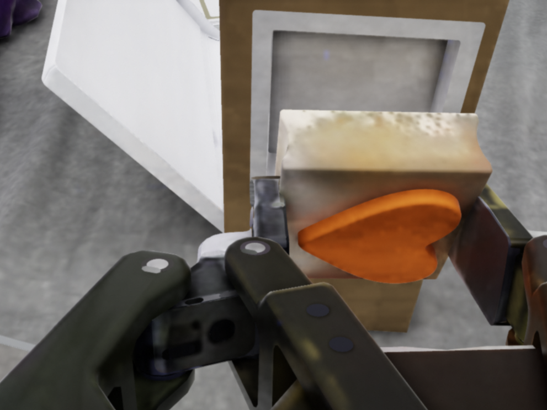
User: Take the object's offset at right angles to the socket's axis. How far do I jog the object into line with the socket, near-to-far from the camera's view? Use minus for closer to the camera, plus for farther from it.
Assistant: +1 mm
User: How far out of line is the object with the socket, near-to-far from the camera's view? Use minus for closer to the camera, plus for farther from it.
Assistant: -1 mm
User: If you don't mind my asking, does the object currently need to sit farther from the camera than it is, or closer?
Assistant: farther
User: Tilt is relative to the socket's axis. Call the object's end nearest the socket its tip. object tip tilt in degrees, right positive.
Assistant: -2
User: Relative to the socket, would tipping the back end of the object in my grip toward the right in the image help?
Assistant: No
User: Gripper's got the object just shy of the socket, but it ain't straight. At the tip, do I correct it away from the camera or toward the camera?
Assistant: Away
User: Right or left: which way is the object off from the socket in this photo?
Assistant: It's off to the right.
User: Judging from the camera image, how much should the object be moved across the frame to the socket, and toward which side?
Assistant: 1 mm toward the left
